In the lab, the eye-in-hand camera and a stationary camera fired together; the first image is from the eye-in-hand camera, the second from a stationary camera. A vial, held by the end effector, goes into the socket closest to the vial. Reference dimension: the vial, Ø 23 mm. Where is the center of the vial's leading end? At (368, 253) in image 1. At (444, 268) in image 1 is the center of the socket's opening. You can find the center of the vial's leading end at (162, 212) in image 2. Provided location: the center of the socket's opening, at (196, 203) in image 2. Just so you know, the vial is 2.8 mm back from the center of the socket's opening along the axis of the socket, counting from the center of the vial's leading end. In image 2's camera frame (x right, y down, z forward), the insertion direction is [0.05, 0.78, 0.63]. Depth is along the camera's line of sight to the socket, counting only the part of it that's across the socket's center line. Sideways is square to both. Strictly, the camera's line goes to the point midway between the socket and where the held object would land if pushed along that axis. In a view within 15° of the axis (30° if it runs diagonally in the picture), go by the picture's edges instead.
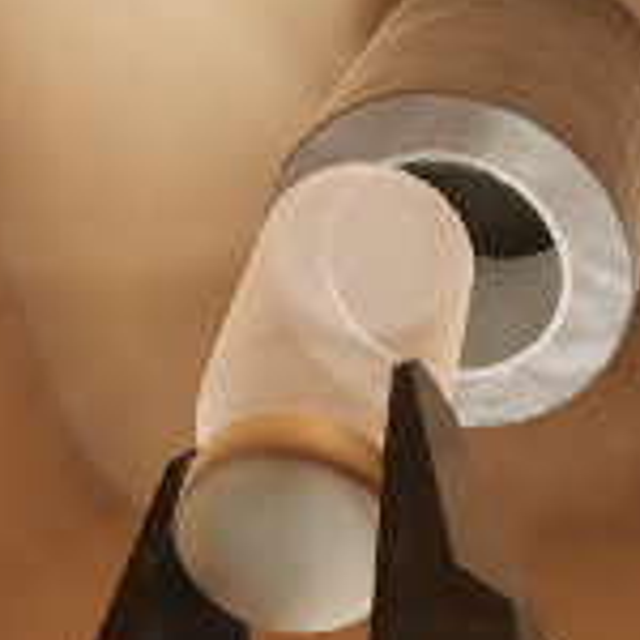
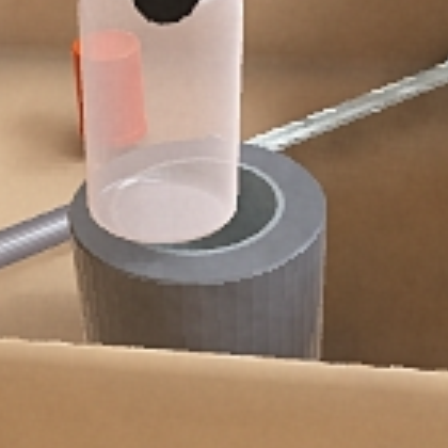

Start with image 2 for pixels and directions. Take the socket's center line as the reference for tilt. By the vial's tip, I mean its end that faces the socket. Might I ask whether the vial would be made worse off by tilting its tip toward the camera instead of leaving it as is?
Yes
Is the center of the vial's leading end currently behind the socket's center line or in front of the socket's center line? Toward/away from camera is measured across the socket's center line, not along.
In front
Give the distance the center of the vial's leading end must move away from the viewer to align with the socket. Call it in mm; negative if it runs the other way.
6.1
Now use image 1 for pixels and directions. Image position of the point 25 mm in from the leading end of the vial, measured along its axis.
(333, 377)
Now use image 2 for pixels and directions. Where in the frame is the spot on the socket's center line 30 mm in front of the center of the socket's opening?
(188, 30)
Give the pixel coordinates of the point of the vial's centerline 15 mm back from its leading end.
(161, 122)
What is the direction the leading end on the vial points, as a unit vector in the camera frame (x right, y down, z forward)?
[0.00, 0.84, 0.54]
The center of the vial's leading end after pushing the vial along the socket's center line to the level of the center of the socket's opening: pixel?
(163, 226)
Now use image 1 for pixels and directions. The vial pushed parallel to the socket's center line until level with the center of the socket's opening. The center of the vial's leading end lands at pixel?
(375, 241)
